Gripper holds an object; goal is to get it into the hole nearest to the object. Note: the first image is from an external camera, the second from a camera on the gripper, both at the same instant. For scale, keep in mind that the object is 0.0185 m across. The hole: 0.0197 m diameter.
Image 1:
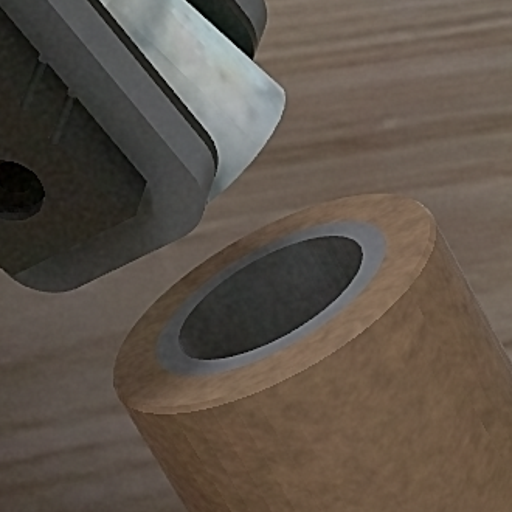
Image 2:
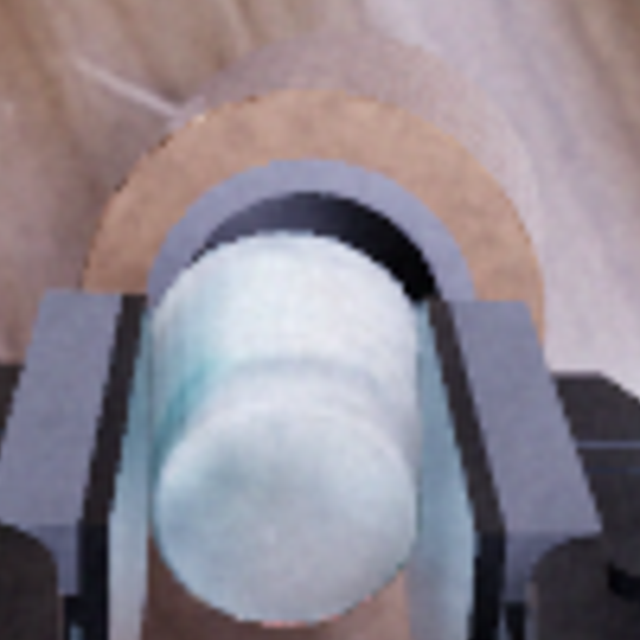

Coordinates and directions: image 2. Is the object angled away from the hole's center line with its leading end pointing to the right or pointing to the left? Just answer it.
Left

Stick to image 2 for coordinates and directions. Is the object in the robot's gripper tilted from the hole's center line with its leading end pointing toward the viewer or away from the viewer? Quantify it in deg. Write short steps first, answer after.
Leading end at (284, 358)
10 mm back along its center line: (285, 435)
If it were straight, that would be at (269, 401)
The difference has a component of 28.8 px away from the viewer
At about 15.17 px/mm, that's 28.8 / 15.17 = 1.9 mm
Its back end leans asin(1.9 / 10) = 11° that way, so its leading end points toward the viewer
=> Toward, 11°

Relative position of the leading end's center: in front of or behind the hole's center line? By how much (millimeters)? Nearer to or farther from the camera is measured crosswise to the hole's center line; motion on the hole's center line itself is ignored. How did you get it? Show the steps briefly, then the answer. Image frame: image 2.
Image 2: leading end at (284, 358), hole at (309, 324)
Image 1: leading end at (210, 157), hole at (270, 296)
Let g be the gap along the axis, d the offset away from image 2's camera, and s the offset to the right in image 2
s ≈ -0.9 mm
In image 2 it looks 2.7 mm out along the axis: 0.27 g + 0.96 d + 0.01 s = 2.7
In image 1 it looks 13.9 mm out along the axis: 0.92 g + 0.27 d - 0.28 s = 13.9
Solving: g = 15.3 mm, d = -1.5 mm
=> In front, 1.5 mm
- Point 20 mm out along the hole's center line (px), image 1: (171, 123)
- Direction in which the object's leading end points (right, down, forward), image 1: [0.67, 0.67, 0.33]
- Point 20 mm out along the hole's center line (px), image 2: (284, 402)
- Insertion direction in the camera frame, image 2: [0.15, -0.17, 0.97]
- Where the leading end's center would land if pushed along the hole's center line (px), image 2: (304, 302)
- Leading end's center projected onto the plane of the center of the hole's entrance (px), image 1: (285, 289)

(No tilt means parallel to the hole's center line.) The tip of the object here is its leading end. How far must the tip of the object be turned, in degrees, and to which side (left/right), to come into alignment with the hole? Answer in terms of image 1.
14 degrees, left

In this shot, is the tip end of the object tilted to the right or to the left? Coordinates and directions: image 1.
It's tilted to the right.
